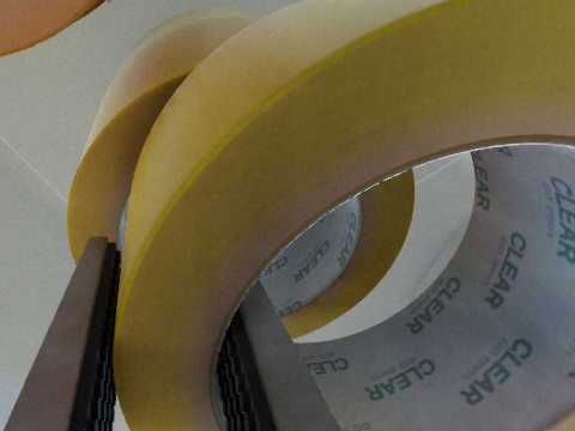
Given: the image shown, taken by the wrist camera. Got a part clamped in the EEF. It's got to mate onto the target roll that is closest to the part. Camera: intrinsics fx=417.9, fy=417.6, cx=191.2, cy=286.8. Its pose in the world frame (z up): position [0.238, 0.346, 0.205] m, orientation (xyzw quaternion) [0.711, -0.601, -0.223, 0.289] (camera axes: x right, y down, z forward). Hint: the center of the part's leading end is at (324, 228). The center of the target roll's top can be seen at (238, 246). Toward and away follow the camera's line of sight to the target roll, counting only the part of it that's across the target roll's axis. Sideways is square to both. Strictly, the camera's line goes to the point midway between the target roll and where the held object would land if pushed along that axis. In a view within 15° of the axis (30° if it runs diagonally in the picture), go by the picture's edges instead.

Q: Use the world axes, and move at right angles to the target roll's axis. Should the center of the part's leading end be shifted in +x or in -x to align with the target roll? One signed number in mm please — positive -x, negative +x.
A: 18.9
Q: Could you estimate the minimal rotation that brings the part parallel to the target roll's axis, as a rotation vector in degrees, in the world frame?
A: [-1, -9, 0]
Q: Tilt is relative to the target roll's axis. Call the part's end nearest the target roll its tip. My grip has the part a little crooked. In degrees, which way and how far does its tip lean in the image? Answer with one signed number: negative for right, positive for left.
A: 6°
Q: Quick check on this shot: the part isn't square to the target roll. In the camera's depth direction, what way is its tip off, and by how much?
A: Away from the camera, 7°
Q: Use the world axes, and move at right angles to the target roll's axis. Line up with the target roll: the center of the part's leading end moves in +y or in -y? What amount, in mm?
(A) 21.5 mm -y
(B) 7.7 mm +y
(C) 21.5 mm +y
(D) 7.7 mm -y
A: C
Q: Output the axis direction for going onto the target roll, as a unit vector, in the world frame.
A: [0.00, 0.00, -1.00]
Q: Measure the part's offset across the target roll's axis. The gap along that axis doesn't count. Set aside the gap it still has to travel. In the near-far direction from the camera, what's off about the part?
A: It's too near the camera.
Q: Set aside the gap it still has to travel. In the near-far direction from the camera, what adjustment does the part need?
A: Move it farther from the camera.
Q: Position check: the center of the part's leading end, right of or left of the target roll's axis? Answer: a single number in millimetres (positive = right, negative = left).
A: 28.3
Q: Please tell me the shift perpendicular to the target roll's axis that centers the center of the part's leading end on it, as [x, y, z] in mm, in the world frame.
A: [-18.9, 21.5, 0.0]
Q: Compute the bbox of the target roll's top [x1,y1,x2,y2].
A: [68, 63, 415, 351]
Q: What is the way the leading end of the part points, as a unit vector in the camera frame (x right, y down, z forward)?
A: [-0.08, -0.56, 0.83]
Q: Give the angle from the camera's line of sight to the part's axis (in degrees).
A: 34°
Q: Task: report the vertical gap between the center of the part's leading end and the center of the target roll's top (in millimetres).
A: 11.0 mm
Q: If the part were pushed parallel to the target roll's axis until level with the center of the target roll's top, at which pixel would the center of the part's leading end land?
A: (316, 209)
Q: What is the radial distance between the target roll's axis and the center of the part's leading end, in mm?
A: 28.7 mm
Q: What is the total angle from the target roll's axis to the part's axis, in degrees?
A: 9°
